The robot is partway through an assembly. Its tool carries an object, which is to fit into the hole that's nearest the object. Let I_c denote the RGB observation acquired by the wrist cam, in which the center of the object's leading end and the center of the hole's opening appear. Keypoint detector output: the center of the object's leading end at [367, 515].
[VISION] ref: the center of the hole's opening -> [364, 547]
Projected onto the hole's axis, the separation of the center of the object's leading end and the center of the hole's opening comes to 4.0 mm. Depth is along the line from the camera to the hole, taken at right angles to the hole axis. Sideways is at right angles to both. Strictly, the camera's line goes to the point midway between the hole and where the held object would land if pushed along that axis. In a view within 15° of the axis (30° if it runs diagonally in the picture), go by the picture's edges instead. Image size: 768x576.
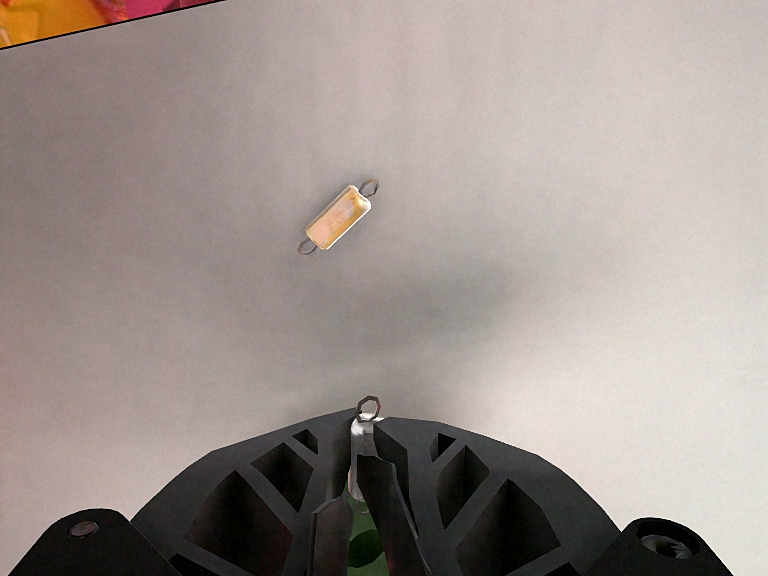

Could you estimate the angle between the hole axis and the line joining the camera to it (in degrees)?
54°

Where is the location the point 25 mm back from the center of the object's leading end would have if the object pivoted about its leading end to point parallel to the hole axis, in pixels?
[311, 415]

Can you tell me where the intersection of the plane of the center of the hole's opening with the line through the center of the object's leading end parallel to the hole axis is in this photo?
[375, 530]

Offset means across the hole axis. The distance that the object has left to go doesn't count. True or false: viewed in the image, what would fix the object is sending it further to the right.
False

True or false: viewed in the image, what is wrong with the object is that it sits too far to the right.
True

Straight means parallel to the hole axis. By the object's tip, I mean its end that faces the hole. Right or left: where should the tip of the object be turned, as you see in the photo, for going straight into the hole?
right

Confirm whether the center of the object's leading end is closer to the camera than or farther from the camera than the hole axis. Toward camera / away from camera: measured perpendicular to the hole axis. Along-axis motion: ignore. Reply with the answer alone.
Farther
